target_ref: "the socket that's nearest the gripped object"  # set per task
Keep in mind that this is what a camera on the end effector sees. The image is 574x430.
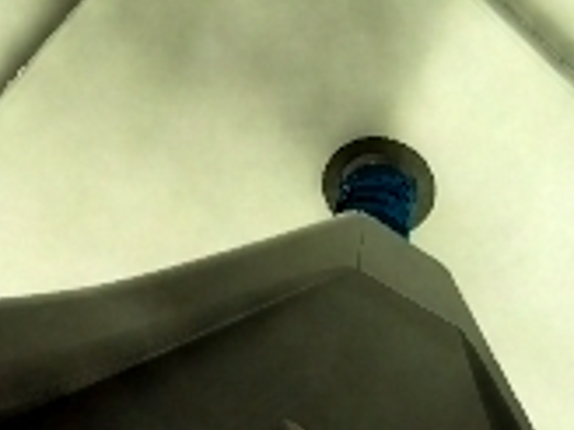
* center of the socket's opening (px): (378, 189)
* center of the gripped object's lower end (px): (378, 194)
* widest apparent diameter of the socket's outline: 79 px
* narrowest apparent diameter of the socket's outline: 69 px
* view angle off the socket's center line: 26.1°
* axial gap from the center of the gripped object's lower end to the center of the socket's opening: 1.3 mm
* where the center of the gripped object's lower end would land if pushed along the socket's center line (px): (379, 189)
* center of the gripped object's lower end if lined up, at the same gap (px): (377, 193)
